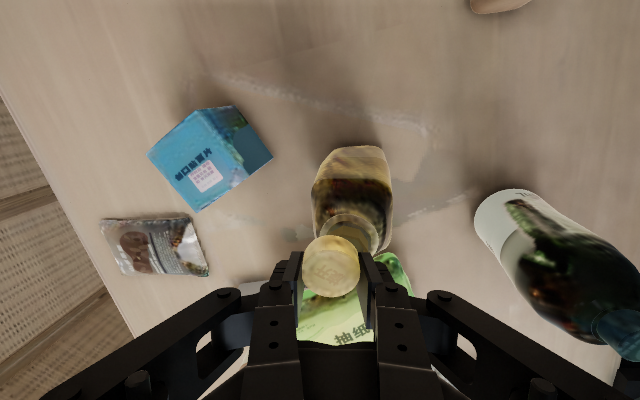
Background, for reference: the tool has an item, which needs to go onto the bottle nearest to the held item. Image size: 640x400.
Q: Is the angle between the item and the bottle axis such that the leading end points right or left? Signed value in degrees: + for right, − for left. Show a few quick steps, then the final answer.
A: Leading end at [330, 258]
10 mm back along its center line: [331, 269]
If it were straight, that would be at [328, 269]
The difference has a component of 3.2 px right
At about 1.96 px/mm, that's 3.2 / 1.96 = 1.6 mm
Its tail end leans asin(1.6 / 10) = 9° that way, so its leading end points left
Answer: -9

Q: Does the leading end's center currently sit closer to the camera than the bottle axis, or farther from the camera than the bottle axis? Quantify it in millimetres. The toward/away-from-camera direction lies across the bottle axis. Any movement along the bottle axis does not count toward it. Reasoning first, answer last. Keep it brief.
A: Leading end at [330, 258], bottle at [345, 253]
Gap along the axis ≈ 5.7 mm
Pushed straight on, it lands at [332, 252]
Its miss has a component of 1.6 px farther from the camera
Scale that way ≈ 1.51 px/mm
Offset = 1.6 / 1.51 = 1.1 mm
Answer: 1.1 mm farther

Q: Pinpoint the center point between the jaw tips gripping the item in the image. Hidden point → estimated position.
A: [330, 273]

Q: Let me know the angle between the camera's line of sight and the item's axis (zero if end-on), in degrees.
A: 33

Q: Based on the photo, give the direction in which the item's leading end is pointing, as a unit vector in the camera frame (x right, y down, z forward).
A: [-0.01, -0.36, 0.93]

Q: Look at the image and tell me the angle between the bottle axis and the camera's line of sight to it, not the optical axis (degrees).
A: 33

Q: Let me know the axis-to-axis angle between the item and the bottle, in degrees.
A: 10

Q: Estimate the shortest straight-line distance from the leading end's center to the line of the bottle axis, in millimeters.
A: 7.9
